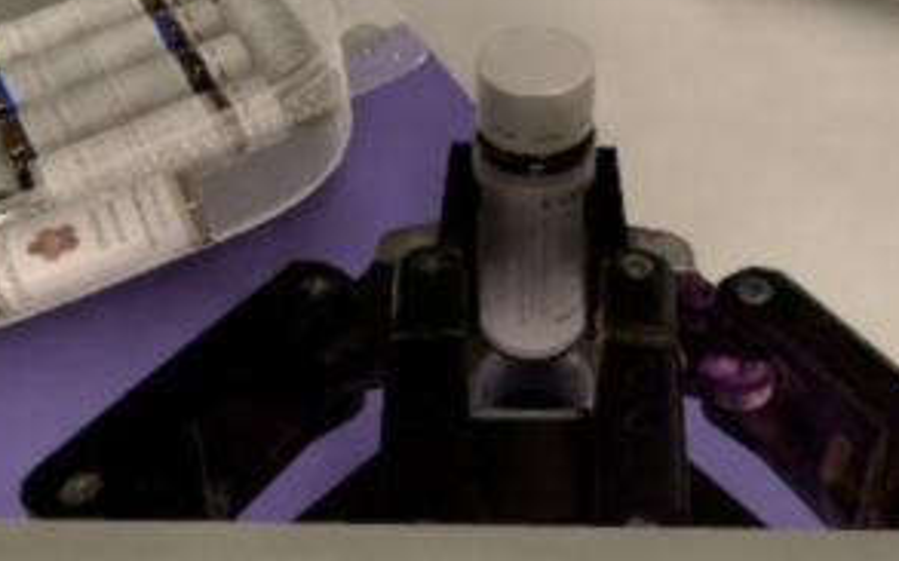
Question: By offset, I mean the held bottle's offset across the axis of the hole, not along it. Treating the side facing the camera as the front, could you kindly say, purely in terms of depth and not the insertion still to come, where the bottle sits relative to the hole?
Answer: Behind it
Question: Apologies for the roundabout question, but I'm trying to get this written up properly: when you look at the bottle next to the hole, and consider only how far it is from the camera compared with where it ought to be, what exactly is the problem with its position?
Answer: It's too far from the camera
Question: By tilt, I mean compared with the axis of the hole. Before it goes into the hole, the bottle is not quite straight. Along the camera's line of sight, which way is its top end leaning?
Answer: Away from the camera
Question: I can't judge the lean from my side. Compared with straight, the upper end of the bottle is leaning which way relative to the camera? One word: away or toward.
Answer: away
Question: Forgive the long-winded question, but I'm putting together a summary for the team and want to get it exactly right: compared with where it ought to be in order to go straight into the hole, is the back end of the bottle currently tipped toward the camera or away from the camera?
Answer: Away
